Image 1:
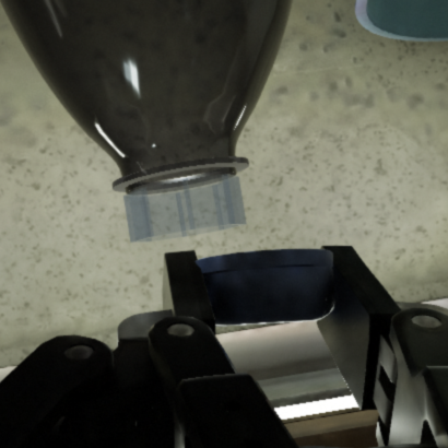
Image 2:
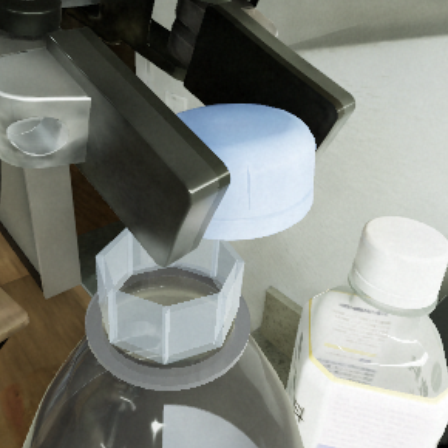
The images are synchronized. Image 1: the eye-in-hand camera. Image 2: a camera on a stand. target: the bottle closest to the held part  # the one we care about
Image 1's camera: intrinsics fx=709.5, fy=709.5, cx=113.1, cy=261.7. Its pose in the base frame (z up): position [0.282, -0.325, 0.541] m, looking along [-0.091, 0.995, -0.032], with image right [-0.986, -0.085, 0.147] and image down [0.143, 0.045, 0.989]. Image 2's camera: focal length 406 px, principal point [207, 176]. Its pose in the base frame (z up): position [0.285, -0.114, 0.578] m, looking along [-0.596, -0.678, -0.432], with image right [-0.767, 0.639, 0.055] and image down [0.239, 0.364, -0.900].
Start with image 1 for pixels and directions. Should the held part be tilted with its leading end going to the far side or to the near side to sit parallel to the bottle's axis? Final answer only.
near side
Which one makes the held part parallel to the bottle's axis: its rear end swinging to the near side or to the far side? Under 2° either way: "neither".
far side
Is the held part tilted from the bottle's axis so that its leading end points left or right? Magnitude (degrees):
4° right
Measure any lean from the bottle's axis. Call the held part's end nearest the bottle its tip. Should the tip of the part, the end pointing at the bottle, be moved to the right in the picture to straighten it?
No
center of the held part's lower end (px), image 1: [260, 257]
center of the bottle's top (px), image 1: [188, 233]
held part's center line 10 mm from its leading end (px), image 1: [263, 300]
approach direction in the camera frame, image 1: [-0.15, -0.99, 0.03]
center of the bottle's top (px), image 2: [171, 258]
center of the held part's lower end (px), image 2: [230, 194]
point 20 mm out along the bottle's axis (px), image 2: [173, 157]
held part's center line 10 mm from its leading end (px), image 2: [228, 148]
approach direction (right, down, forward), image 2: [-0.05, 0.90, 0.43]
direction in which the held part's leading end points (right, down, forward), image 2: [0.06, 0.90, 0.44]
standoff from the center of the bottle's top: 7.9 mm
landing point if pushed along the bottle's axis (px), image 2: [227, 227]
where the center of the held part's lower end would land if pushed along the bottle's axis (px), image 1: [254, 223]
